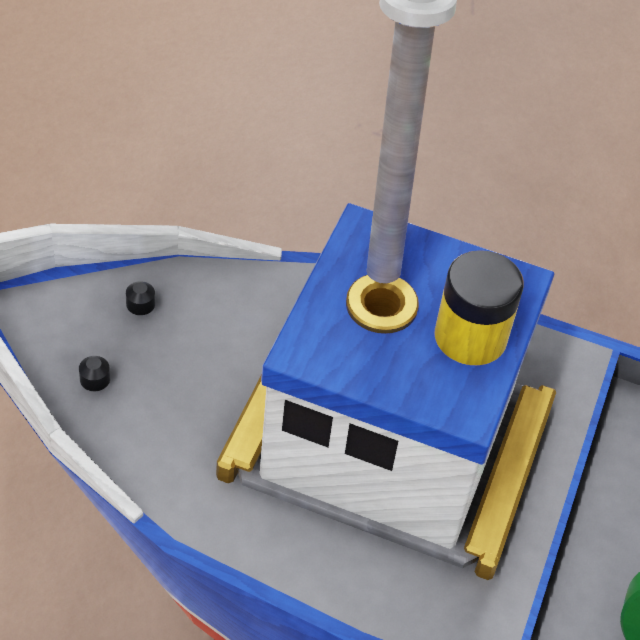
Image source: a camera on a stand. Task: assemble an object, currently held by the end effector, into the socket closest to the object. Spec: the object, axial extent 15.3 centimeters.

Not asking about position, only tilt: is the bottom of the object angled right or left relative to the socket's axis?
Right
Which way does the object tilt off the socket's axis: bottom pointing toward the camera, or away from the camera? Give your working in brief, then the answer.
If it were straight, the object would be seen about 41° from end-on
It's seen about 48° from end-on
Its upper end leans 48 - 41 = 7° away from the camera, so its bottom points toward the camera
Answer: Toward
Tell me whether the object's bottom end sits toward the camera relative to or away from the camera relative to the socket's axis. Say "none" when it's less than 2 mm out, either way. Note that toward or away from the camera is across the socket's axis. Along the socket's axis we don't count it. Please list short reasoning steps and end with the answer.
Bottom at (382, 277), socket at (382, 299)
Gap along the axis ≈ 4.5 mm
Pushed straight in, it lands at (380, 289)
Its miss has a component of 9.7 px away from the camera
Scale that way ≈ 3.28 px/mm
Offset = 9.7 / 3.28 = 3.0 mm
Answer: Away
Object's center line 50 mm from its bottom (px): (405, 100)
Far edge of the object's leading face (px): (384, 266)
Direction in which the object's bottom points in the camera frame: [-0.06, 0.71, 0.70]
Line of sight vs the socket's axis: 40°
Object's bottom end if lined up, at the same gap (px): (385, 287)
